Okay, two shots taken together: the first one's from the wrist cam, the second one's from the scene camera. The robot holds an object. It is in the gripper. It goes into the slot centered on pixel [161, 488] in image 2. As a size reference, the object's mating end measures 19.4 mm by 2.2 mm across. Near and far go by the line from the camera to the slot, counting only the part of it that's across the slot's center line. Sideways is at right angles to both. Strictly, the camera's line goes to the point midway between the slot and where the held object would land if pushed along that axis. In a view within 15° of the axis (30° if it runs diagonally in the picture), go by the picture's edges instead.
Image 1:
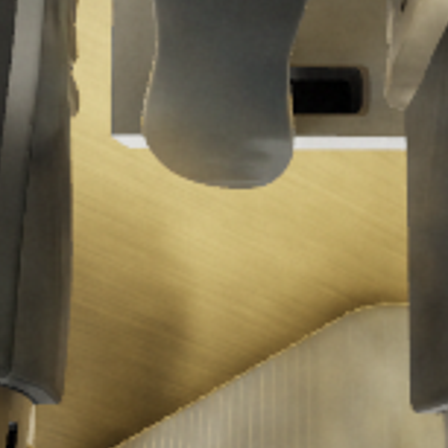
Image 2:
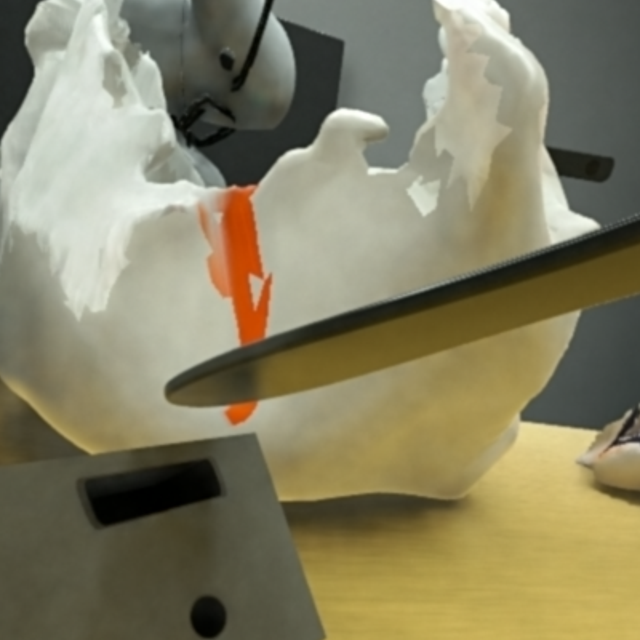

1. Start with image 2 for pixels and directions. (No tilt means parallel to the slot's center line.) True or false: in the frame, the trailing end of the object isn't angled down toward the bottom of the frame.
False
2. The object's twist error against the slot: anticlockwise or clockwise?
The twist error is clockwise.
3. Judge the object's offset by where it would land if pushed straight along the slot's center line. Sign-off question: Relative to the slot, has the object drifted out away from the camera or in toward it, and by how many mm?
Out away from the camera, 14 mm
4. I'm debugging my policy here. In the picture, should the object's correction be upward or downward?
Downward
